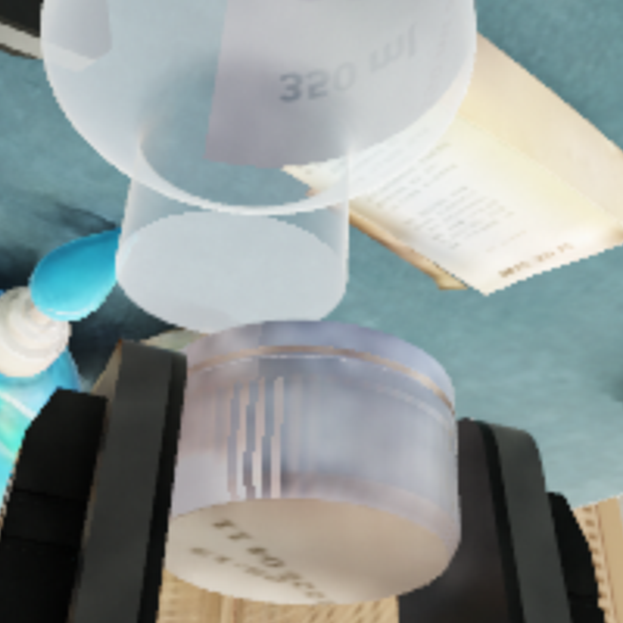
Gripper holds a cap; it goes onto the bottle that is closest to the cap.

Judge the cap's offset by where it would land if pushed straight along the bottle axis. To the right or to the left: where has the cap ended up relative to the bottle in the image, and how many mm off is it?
To the right, 9 mm
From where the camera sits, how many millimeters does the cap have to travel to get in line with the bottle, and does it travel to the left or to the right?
9 mm, to the left
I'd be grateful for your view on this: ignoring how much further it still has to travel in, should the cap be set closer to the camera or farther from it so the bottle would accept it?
closer
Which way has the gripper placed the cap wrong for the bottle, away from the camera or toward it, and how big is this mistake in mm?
Away from the camera, 11 mm.
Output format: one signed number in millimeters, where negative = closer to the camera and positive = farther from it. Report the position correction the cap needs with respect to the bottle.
-11
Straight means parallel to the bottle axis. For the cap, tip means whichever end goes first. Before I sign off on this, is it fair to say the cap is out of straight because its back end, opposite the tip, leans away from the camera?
No
